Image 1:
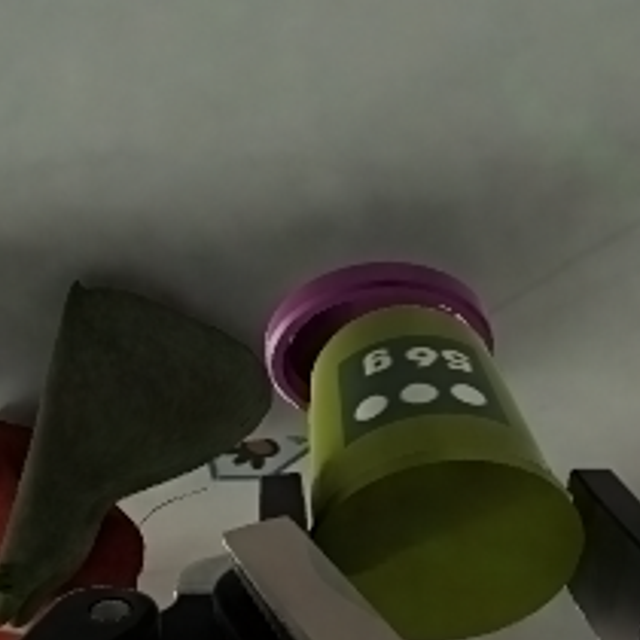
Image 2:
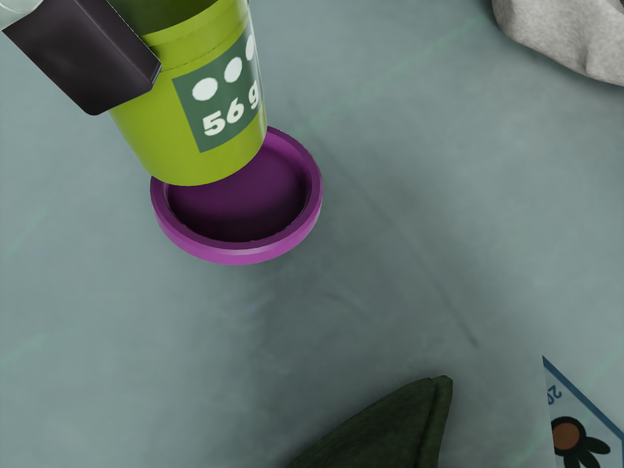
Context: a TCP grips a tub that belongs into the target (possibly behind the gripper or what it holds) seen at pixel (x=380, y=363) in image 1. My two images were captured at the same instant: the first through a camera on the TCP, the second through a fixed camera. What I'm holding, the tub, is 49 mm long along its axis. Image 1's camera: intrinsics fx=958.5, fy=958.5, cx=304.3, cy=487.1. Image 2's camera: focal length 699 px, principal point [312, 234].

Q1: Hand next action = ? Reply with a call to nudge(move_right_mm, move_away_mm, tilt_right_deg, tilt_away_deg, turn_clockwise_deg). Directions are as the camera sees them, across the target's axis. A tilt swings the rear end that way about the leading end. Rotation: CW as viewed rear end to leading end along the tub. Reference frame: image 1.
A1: nudge(-4.0, 10.0, -3, 14, 0)
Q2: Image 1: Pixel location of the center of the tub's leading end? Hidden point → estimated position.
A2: [400, 378]
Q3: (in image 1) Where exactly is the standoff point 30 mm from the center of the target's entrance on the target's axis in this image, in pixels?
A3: [390, 478]
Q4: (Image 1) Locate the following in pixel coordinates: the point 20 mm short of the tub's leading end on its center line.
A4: [412, 444]
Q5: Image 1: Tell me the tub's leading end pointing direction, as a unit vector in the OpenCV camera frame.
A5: [-0.04, -0.70, 0.71]
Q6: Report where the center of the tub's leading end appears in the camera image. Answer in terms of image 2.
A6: [203, 138]
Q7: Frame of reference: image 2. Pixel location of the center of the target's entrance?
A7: [237, 181]
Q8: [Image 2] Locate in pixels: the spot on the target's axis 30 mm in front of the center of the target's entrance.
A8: [236, 107]
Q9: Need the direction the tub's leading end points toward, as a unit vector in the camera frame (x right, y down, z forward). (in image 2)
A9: [0.16, 0.62, 0.77]
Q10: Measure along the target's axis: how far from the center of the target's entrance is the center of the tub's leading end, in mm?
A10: 12.4 mm
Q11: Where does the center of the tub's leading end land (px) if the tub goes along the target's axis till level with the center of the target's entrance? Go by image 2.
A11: [205, 167]
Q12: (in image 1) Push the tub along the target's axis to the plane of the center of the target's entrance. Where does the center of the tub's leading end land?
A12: [395, 332]
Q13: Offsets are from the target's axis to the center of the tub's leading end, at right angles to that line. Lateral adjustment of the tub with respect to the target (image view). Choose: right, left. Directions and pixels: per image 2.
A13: Right
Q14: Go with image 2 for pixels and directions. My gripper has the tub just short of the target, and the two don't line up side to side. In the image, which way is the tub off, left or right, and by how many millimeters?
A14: Left, 9.1 mm
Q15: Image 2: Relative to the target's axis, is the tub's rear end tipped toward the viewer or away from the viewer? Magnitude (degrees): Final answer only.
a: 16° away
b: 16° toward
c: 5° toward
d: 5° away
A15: d
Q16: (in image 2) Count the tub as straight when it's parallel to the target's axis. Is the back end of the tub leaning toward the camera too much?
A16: No
